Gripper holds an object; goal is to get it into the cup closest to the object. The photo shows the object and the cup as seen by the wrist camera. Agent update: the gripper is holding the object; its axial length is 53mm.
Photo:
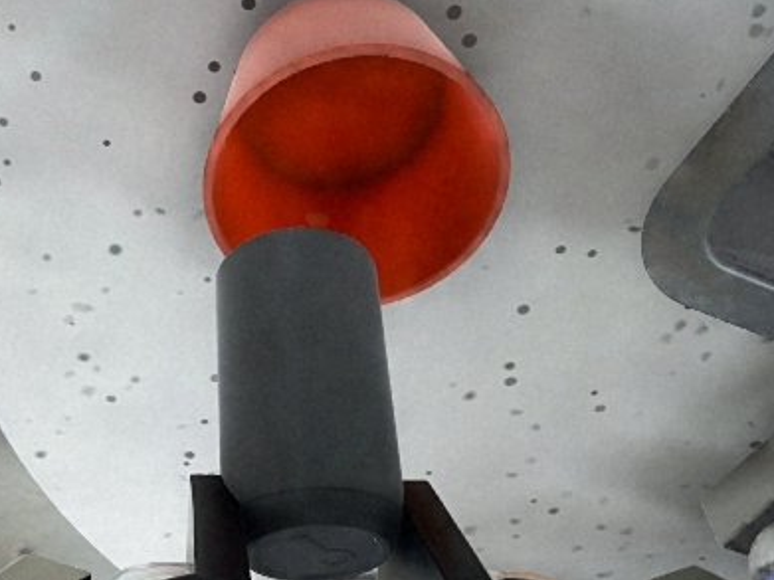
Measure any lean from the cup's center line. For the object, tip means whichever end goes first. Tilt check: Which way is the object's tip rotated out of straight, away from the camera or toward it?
The tip is rotated 16° toward the camera.
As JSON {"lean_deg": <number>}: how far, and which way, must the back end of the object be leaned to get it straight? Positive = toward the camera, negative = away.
{"lean_deg": 16}
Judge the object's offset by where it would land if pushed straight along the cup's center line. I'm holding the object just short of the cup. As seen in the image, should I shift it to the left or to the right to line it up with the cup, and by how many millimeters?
To the right, 12.6 mm
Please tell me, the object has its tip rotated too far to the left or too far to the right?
Too far to the right.
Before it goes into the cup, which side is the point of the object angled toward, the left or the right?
It's angled toward the right.
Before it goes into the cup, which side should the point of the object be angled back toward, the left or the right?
It should be angled back toward the left.
